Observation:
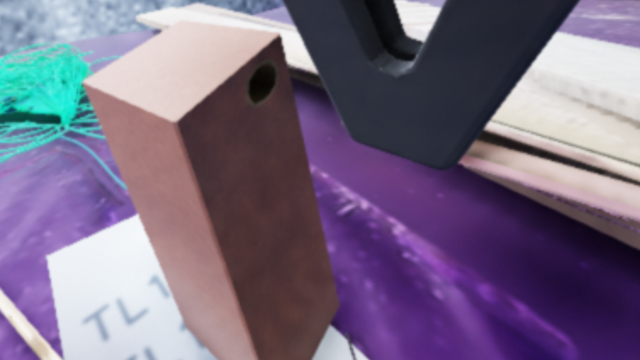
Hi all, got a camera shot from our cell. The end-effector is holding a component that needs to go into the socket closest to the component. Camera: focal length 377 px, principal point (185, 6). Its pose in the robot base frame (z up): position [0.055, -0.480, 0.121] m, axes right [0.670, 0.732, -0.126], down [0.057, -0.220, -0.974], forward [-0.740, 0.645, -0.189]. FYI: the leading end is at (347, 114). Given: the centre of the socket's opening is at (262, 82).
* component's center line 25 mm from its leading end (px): (540, 173)
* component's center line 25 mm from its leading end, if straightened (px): (541, 167)
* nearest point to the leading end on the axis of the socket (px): (346, 103)
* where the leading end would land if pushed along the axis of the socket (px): (263, 92)
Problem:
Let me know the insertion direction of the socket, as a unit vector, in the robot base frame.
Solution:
[-1.00, 0.00, 0.00]
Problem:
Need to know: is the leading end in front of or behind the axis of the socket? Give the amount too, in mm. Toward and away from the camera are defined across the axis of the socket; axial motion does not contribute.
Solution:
behind, 1 mm
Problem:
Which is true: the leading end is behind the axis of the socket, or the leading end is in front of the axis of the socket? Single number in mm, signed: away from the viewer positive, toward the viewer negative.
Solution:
1
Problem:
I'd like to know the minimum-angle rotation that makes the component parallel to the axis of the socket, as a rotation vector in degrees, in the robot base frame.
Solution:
[0, -3, -2]
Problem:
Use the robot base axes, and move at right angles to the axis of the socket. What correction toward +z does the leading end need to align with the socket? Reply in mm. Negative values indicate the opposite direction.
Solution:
2
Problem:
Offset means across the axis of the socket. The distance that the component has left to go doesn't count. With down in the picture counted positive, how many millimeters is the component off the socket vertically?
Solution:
2 mm
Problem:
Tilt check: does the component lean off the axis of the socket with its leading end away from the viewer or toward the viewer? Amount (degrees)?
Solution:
toward, 3°
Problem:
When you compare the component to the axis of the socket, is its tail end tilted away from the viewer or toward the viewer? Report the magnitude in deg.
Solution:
away, 3°
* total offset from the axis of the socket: 2 mm
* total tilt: 3°
